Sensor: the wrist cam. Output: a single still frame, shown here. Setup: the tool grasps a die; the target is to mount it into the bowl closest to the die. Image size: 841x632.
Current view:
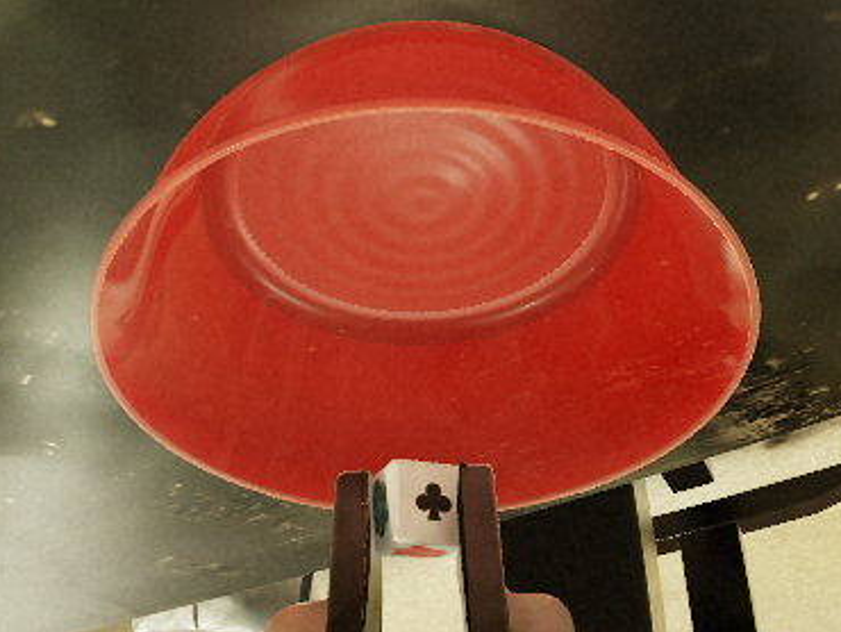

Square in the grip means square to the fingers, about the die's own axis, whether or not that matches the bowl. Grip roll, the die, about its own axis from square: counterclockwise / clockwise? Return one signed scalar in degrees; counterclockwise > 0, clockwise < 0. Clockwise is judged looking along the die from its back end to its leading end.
-24

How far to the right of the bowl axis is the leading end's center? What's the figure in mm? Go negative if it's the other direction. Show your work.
Leading end at x=417, y=472, bowl at x=424, y=384
Gap along the axis ≈ 7.4 mm
Pushed straight in, it lands at x=417, y=439
Its miss has a component of 8.5 px left
Scale that way ≈ 5.29 px/mm
Offset = 8.5 / 5.29 = 1.6 mm
Answer: -1.6

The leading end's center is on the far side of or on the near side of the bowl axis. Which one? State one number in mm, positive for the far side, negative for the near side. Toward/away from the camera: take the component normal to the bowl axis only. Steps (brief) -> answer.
Leading end at x=417, y=472, bowl at x=424, y=384
Gap along the axis ≈ 7.4 mm
Pushed straight in, it lands at x=417, y=439
Its miss has a component of 54.2 px to the far side
Scale that way ≈ 2.74 px/mm
Offset = 54.2 / 2.74 = 19.8 mm
Answer: 19.8

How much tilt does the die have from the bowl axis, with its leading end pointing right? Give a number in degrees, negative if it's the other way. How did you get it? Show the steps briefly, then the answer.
Leading end at x=417, y=472
10 mm back along its center line: x=417, y=522
If it were straight, that would be at x=417, y=519
The difference has a component of 0.1 px left
At about 5.22 px/mm, that's 0.1 / 5.22 = 0.0 mm
Its back end leans asin(0.0 / 10) = 0° that way
Answer: 0

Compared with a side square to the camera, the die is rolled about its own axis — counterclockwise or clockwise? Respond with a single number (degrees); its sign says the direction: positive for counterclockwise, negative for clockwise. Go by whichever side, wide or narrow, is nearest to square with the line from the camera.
-21

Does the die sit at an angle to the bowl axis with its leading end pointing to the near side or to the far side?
near side

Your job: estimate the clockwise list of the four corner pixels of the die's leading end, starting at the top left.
x=366, y=479, x=392, y=456, x=471, y=465, x=438, y=486

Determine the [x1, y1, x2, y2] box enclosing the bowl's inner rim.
[97, 114, 750, 514]

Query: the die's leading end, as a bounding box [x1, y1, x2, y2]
[366, 456, 471, 486]

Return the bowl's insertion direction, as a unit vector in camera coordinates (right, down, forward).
[0.01, -0.89, 0.45]

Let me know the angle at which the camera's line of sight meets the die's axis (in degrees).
74°

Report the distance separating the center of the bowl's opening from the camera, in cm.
13.0 cm

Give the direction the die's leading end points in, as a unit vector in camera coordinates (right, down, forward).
[0.00, -0.96, 0.28]

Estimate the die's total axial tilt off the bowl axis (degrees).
10°
